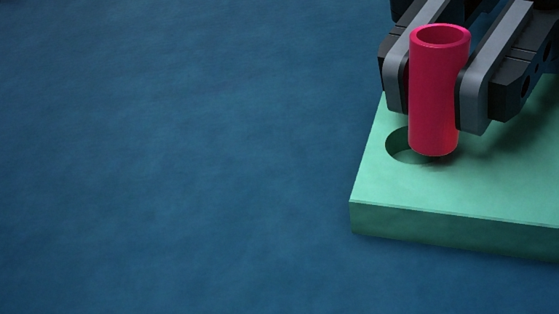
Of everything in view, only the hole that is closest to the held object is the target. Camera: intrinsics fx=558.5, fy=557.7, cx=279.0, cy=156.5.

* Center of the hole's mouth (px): (415, 144)
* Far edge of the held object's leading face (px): (432, 131)
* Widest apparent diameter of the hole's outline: 63 px
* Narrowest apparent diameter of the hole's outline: 39 px
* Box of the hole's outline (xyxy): [384, 125, 447, 164]
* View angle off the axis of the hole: 49°
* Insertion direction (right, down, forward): [0.14, 0.74, 0.65]
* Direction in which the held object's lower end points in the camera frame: [0.10, 0.81, 0.57]
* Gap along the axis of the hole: 4.4 mm
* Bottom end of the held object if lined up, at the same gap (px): (416, 133)
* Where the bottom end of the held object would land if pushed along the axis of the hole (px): (431, 154)

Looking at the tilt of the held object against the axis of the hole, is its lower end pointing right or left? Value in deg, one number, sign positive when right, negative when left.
-1

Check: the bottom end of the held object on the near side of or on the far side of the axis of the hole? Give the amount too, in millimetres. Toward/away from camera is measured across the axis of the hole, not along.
4.9 mm to the near side

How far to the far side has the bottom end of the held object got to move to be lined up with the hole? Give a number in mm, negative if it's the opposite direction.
4.9

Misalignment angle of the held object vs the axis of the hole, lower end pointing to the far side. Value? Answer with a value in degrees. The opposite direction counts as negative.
-6

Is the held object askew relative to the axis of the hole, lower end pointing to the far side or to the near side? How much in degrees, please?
6° to the near side

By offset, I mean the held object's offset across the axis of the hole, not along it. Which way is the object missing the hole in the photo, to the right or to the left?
It's missing it to the right.

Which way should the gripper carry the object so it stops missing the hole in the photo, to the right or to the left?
It should carry it to the left.
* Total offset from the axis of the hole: 7.0 mm
